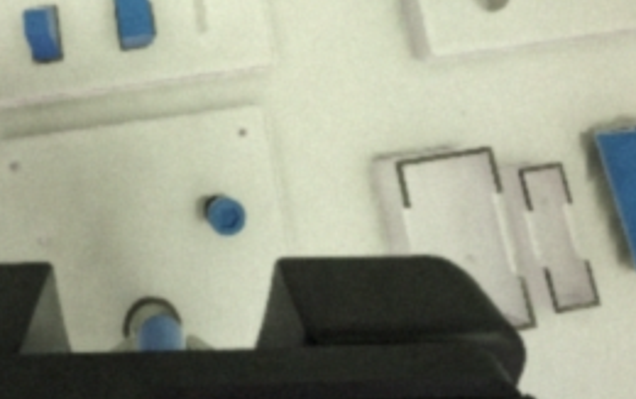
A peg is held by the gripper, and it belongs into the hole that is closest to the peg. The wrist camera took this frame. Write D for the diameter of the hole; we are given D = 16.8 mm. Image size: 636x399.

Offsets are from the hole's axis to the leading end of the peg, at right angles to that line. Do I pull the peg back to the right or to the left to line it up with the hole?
left
